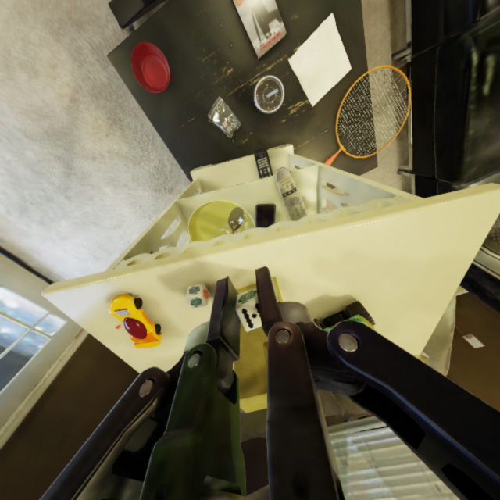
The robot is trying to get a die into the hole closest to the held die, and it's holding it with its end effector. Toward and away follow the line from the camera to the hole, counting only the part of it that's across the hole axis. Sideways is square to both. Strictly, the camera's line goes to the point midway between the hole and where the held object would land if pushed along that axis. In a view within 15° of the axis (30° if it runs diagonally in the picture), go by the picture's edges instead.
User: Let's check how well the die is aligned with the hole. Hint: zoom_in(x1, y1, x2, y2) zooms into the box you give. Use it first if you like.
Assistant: zoom_in(210, 290, 330, 410)
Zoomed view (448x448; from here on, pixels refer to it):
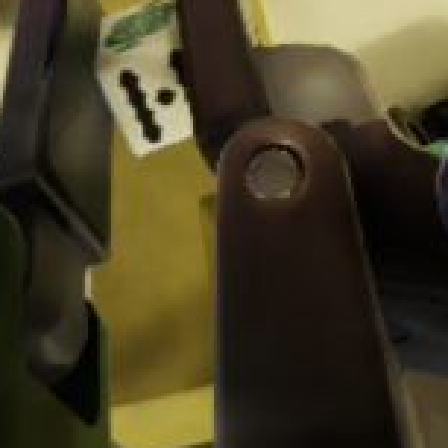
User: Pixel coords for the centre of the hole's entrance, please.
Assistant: [248, 230]
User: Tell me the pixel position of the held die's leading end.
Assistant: [178, 109]
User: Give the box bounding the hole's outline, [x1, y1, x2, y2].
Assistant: [197, 172, 306, 293]
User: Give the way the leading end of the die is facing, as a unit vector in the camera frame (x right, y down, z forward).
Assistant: [0.36, 0.91, 0.22]
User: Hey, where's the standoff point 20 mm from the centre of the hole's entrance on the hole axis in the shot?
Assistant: [212, 170]
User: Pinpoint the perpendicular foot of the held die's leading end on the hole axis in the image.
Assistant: [187, 129]
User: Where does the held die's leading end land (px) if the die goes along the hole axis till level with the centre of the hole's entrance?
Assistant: [238, 210]
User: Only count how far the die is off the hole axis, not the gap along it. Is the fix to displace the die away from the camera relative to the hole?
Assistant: No
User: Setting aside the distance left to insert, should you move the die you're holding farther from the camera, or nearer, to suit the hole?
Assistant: Nearer
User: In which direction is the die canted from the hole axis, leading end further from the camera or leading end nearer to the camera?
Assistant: nearer
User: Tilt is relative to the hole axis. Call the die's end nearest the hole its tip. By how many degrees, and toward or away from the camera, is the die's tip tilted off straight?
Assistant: 17 degrees, toward the camera.
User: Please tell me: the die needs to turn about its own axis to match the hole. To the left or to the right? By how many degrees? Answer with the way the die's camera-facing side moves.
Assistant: left, 8 degrees
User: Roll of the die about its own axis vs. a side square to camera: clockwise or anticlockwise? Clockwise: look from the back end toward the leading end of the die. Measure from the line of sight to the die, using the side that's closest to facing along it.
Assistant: clockwise
